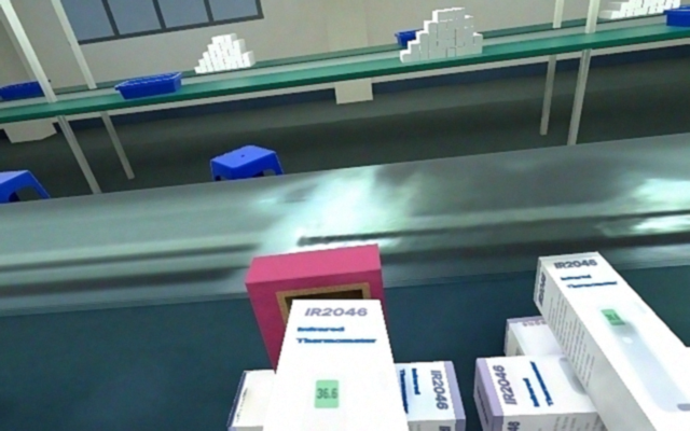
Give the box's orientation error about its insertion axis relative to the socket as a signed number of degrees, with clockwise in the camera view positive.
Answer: 8°
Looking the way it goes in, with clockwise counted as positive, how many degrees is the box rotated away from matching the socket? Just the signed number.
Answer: +8
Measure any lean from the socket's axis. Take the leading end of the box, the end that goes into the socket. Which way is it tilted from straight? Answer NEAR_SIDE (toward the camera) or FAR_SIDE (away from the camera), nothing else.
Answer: FAR_SIDE
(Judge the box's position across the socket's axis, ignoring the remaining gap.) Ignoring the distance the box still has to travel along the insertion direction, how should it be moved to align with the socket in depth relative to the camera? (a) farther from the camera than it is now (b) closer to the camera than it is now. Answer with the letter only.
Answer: a
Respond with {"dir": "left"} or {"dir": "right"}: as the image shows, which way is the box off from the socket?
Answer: {"dir": "right"}
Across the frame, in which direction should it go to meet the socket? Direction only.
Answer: left
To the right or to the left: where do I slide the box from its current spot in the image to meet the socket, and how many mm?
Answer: To the left, 4.7 mm
